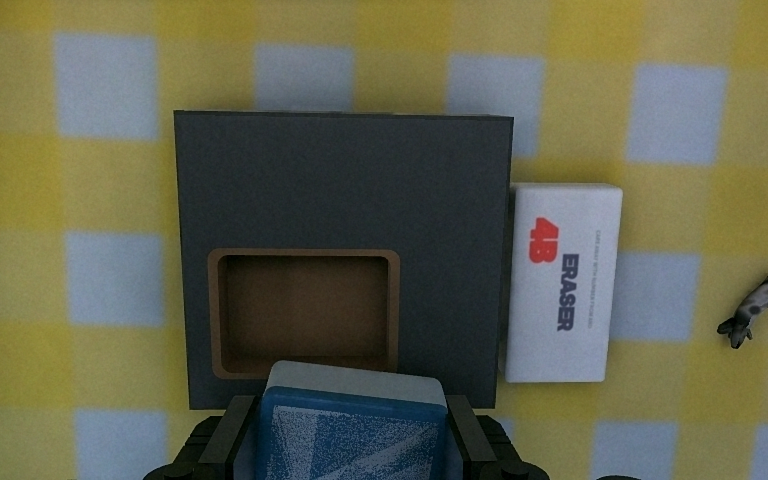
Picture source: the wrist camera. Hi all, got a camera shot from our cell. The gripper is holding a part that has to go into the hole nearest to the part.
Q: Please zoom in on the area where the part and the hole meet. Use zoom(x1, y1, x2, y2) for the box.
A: zoom(160, 30, 610, 480)
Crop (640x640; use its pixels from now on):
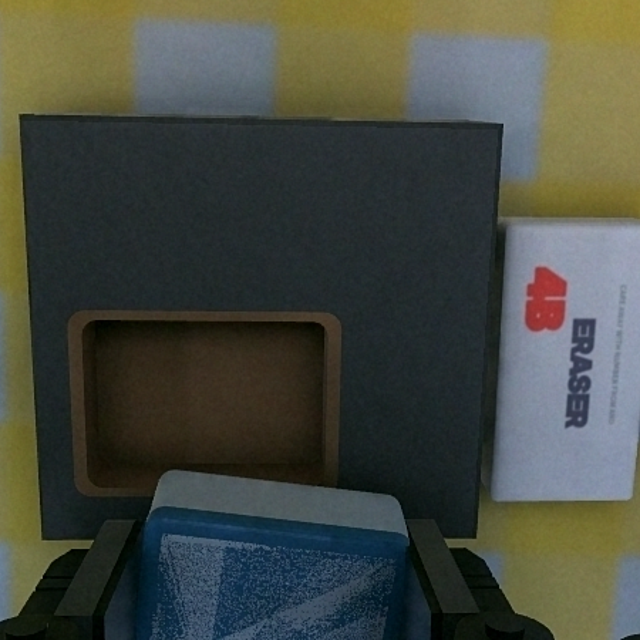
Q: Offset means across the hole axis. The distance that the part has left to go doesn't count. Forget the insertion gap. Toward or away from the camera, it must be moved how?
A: Toward the camera
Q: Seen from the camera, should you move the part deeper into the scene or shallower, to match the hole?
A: Shallower
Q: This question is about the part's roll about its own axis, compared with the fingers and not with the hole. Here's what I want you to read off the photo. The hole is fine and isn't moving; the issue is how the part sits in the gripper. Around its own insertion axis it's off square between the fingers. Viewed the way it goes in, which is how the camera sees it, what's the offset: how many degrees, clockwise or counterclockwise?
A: 7 degrees clockwise
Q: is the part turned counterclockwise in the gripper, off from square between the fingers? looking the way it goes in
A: no
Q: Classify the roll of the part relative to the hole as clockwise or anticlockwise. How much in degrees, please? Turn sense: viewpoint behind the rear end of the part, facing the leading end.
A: clockwise, 7 degrees
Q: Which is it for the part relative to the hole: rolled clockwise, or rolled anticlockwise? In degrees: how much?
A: clockwise, 7 degrees
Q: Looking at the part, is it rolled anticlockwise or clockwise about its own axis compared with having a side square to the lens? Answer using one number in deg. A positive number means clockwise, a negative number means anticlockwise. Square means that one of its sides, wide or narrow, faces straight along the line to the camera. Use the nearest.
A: 7
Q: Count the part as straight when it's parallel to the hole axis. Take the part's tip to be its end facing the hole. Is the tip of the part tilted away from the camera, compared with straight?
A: No
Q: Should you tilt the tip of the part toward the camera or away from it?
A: away
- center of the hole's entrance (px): [206, 406]
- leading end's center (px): [271, 555]
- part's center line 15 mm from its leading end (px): [270, 603]
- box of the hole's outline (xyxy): [80, 319, 328, 488]
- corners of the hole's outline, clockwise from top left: [80, 319], [328, 321], [324, 487], [87, 488]
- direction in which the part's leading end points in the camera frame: [-0.04, -0.25, 0.97]
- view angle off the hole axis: 20 degrees
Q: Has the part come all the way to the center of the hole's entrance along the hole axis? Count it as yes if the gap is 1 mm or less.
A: no
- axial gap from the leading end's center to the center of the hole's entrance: 6.1 mm
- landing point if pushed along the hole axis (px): [271, 538]
